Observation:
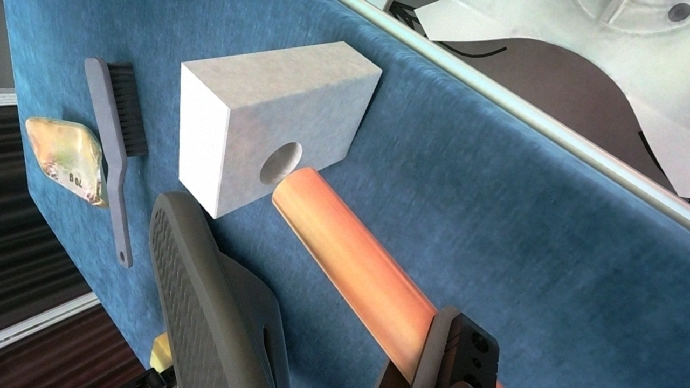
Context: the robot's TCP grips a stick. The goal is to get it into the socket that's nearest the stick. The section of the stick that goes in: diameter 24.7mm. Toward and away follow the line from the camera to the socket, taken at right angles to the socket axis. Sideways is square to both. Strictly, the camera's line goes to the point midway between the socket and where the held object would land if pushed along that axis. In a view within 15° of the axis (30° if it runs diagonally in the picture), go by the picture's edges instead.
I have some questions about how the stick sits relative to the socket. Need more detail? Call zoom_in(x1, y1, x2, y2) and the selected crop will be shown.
zoom_in(190, 80, 430, 320)
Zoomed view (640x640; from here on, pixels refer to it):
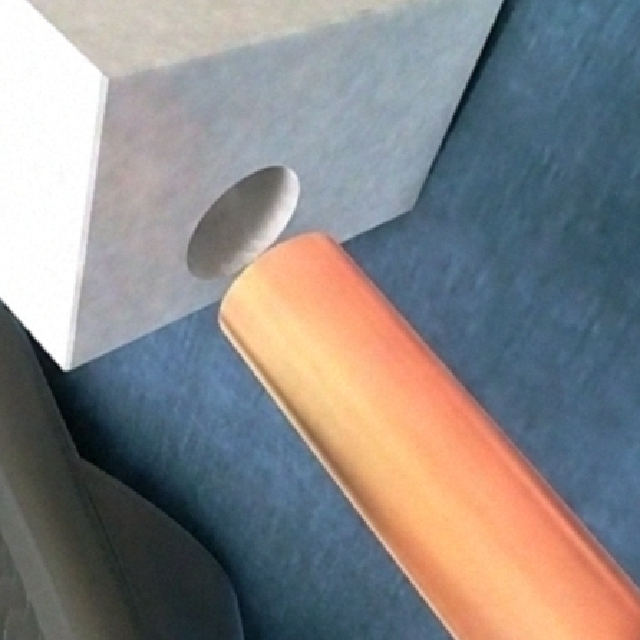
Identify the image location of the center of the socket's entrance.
(244, 224)
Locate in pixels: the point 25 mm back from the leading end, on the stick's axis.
(365, 391)
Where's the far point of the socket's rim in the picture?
(267, 247)
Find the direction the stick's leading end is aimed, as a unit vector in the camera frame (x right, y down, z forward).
[-0.61, -0.70, 0.36]
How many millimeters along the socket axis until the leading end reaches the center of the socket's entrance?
14.1 mm
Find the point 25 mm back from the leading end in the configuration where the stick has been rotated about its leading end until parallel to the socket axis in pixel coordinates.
(379, 382)
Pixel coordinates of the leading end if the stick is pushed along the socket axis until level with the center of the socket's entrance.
(225, 232)
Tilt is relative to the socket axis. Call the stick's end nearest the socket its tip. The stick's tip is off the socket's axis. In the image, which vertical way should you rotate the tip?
Down
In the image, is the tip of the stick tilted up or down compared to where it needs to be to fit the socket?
up
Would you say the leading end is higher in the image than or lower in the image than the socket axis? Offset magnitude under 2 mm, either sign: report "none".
lower
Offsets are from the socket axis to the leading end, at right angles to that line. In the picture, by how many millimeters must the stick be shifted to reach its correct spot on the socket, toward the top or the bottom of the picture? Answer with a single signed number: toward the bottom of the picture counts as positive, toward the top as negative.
-3.3 mm
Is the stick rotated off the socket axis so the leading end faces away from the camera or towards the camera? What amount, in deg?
2° away
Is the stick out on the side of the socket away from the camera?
No
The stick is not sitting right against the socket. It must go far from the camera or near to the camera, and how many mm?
Far from the camera, by 3.1 mm.
